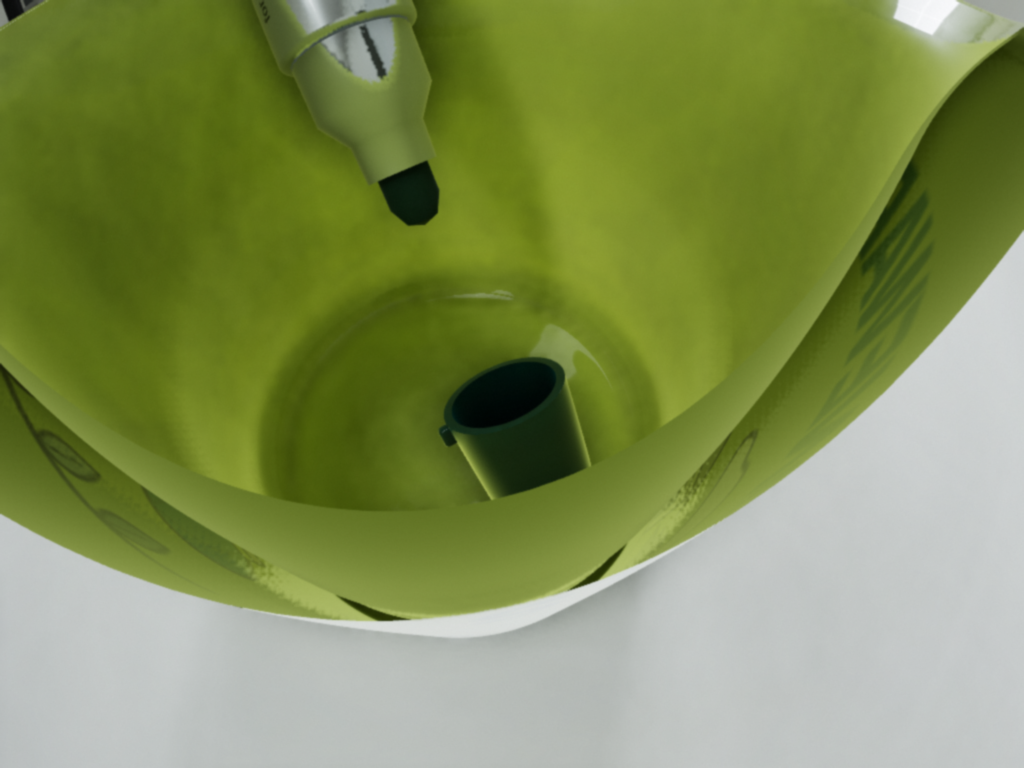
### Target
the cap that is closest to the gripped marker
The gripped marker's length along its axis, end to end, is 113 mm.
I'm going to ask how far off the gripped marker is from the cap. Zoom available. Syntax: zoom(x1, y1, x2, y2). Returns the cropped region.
zoom(180, 80, 740, 640)
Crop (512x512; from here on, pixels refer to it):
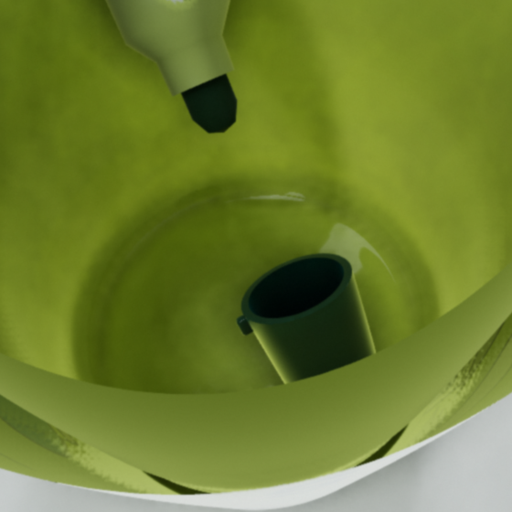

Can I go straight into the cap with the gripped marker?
Yes. It's lined up and straight, so push it straight in.

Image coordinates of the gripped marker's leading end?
(224, 132)

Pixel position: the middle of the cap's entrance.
(295, 285)

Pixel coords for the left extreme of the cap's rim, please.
(248, 305)

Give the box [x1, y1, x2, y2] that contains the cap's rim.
[248, 257, 343, 318]

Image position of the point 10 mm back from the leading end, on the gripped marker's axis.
(195, 64)

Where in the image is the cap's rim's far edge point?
(286, 265)

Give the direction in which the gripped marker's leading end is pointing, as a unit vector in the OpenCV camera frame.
[0.33, 0.81, 0.48]

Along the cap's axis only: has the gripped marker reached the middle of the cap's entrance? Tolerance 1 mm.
no

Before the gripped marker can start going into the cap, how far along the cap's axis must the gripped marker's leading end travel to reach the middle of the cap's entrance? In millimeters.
24.5 mm

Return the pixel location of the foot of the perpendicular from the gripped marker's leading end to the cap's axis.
(229, 131)

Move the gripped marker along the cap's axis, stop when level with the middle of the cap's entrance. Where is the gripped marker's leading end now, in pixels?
(288, 281)
